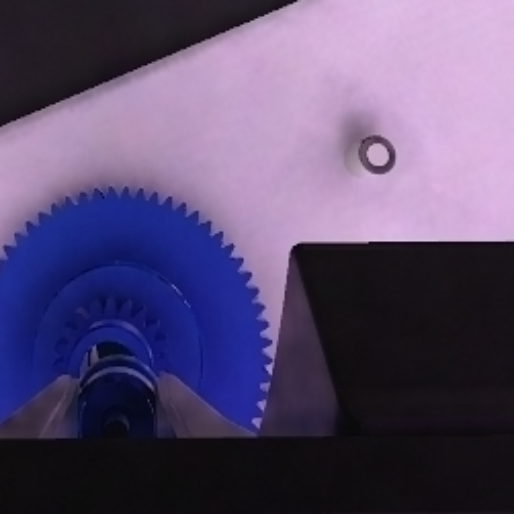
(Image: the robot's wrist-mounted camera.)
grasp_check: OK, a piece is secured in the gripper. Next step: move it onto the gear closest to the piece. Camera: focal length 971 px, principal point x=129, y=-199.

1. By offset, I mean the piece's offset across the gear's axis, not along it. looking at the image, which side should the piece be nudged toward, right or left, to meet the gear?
left

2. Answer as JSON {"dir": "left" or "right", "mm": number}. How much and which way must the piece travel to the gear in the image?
{"dir": "left", "mm": 2.2}

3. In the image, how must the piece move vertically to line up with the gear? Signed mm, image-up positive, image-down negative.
+2.5 mm

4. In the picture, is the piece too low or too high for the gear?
It's too low in the picture.
